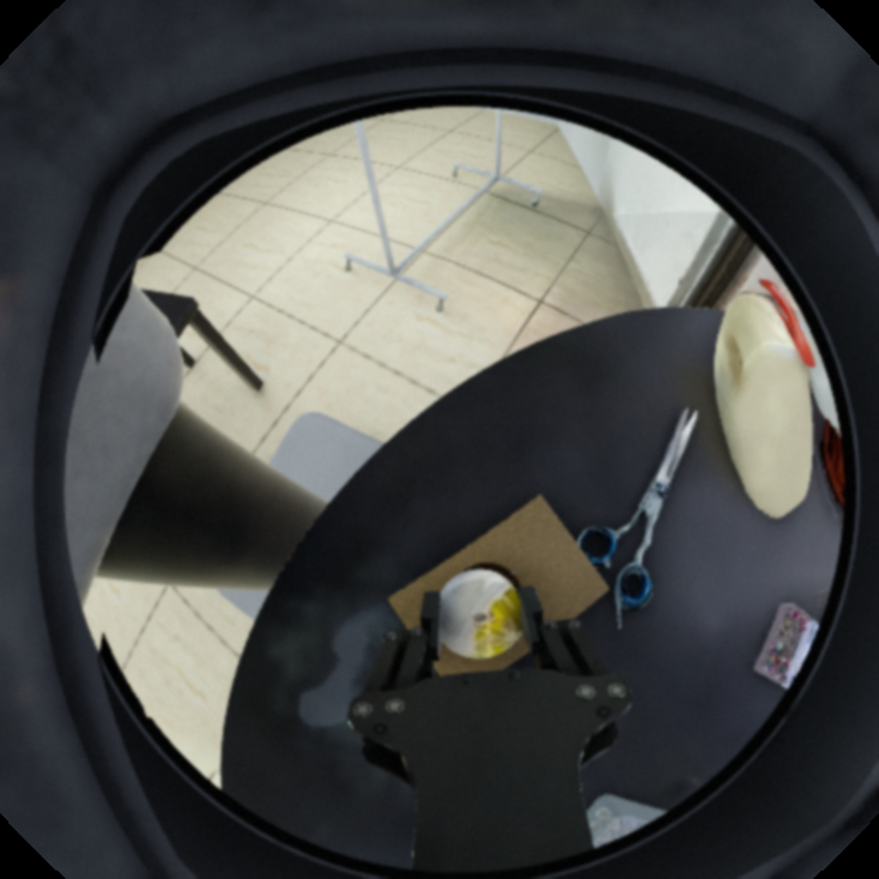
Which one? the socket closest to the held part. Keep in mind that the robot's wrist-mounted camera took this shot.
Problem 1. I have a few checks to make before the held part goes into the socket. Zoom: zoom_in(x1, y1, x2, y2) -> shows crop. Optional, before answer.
zoom_in(380, 510, 560, 690)
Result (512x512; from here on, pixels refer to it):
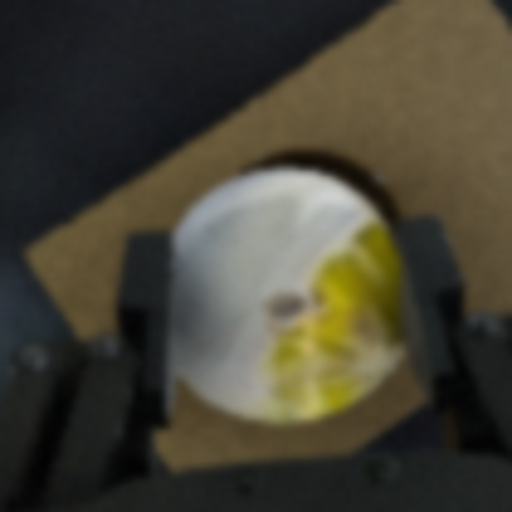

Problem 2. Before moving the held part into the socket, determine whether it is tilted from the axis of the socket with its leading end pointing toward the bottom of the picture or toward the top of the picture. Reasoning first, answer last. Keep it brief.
Leading end at (281, 278)
10 mm back along its center line: (285, 297)
If it were straight, that would be at (283, 282)
The difference has a component of 15.2 px toward the bottom of the picture
At about 5.85 px/mm, that's 15.2 / 5.85 = 2.6 mm
Its tail end leans asin(2.6 / 10) = 15° that way, so its leading end points toward the top of the picture
Answer: up

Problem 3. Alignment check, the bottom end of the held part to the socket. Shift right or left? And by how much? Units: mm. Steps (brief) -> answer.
Leading end at (281, 278), socket at (306, 253)
Gap along the axis ≈ 19.5 mm
Pushed straight in, it lands at (278, 272)
Its miss has a component of 27.9 px left
Scale that way ≈ 5.23 px/mm
Offset = 27.9 / 5.23 = 5.3 mm
Answer: 5.3 mm right

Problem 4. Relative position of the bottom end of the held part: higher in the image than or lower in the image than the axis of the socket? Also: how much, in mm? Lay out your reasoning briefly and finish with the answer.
Leading end at (281, 278), socket at (306, 253)
Gap along the axis ≈ 19.5 mm
Pushed straight in, it lands at (278, 272)
Its miss has a component of 18.0 px toward the bottom of the picture
Scale that way ≈ 5.09 px/mm
Offset = 18.0 / 5.09 = 3.5 mm
Answer: 3.5 mm lower

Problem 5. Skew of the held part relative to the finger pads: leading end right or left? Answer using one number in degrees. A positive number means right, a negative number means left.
0

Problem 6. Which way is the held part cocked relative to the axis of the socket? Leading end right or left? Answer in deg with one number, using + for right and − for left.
-2

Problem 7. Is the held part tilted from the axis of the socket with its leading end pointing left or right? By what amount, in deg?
2° left

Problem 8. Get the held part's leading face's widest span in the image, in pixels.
234

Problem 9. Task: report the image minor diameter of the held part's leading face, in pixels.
212

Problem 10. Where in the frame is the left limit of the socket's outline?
(196, 255)

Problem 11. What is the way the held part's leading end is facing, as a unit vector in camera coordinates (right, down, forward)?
[0.04, 0.10, 0.99]

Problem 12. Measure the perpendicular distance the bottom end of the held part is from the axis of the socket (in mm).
6.4
